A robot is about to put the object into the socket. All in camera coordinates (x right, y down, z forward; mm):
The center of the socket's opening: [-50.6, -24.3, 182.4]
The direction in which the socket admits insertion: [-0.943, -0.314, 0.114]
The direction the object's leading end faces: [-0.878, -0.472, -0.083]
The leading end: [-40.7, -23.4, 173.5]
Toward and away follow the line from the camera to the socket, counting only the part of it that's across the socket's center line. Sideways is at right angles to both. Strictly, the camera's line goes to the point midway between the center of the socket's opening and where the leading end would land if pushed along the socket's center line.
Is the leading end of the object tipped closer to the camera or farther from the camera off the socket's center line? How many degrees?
11 deg closer

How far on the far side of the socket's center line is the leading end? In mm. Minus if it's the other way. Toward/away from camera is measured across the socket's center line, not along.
-8

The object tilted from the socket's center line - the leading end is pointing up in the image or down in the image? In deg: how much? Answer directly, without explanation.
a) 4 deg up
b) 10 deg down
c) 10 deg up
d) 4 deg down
c

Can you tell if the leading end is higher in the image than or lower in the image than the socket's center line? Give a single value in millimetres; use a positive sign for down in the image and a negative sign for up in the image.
-3
